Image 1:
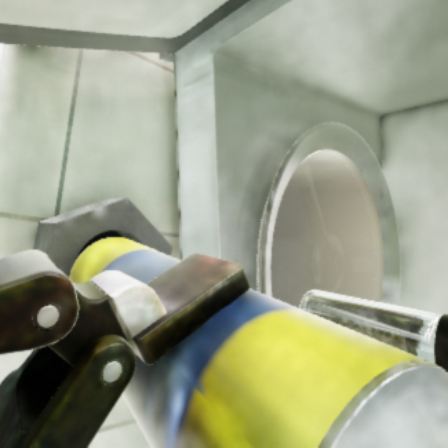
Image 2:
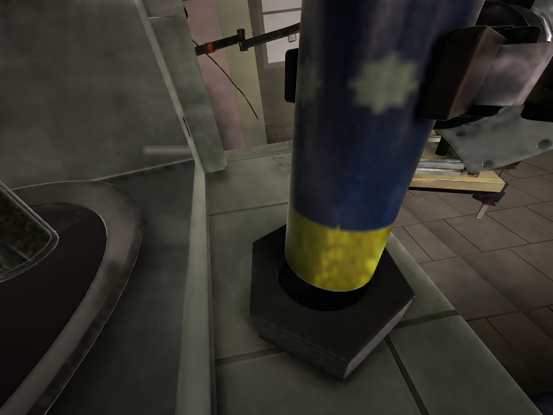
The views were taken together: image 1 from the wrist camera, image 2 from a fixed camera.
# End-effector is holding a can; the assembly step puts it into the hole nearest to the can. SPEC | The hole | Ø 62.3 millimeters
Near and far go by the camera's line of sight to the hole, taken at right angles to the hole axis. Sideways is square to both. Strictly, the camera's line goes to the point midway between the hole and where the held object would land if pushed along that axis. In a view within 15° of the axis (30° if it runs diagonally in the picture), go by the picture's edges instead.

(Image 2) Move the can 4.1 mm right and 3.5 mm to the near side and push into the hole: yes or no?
No. That move goes the wrong way. Tilt the can's tail end 5.9° left and 8.9° to the near side, pivoting on its leading end. Shift the can 4.1 mm left and 3.5 mm to the near side. Then slide it straight in.
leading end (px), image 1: [112, 281]
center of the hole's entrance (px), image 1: [114, 276]
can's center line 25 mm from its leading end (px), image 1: [127, 294]
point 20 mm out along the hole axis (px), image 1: [131, 283]
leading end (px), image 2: [327, 254]
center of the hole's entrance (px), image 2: [320, 263]
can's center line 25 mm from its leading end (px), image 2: [334, 224]
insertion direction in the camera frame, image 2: [0.11, 0.78, 0.62]
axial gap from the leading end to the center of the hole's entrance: 6.0 mm
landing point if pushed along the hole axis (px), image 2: [327, 260]
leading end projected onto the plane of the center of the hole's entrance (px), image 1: [107, 279]
